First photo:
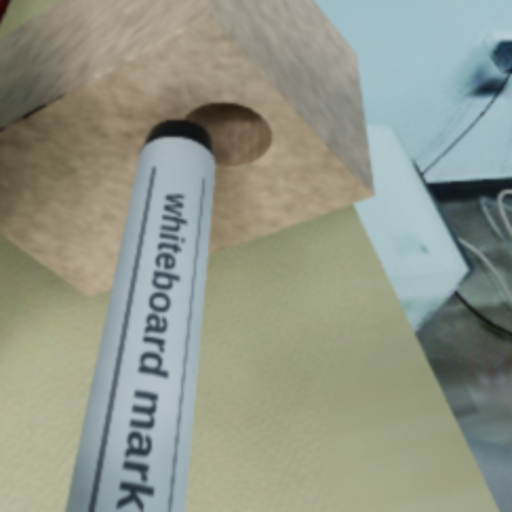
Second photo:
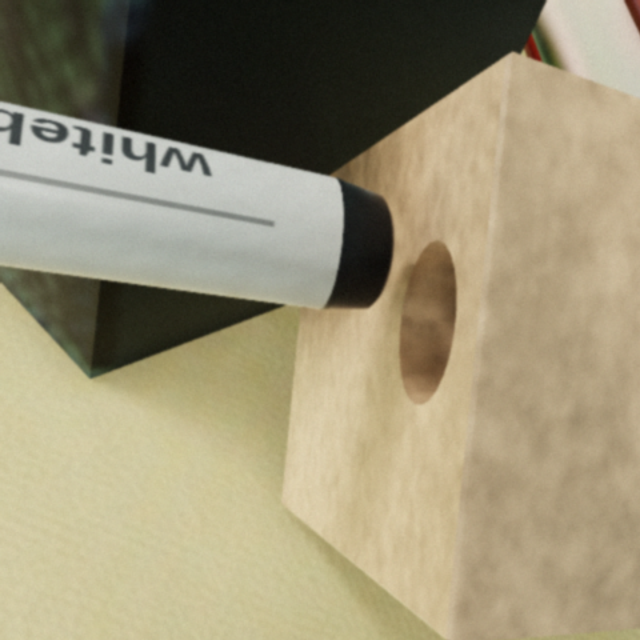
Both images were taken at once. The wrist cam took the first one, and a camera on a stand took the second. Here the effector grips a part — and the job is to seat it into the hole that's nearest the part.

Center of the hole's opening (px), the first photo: (225,135)
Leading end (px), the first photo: (180,139)
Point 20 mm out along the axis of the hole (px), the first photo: (218,210)
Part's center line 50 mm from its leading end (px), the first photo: (144,382)
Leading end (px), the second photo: (379,253)
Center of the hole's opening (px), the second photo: (425,323)
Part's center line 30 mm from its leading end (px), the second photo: (93,201)
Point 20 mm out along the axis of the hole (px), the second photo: (250,296)
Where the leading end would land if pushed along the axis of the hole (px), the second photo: (417,260)
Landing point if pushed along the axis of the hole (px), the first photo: (183,122)

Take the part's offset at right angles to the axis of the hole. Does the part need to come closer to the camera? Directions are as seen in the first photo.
No.

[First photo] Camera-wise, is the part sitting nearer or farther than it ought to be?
nearer

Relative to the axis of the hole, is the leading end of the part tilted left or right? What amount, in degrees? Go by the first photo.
Left, 1°

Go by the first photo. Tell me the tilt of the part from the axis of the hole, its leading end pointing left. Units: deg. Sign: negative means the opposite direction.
1

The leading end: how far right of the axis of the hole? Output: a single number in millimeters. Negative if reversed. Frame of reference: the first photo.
-9.8

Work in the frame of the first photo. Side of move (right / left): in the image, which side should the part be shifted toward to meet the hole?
Right
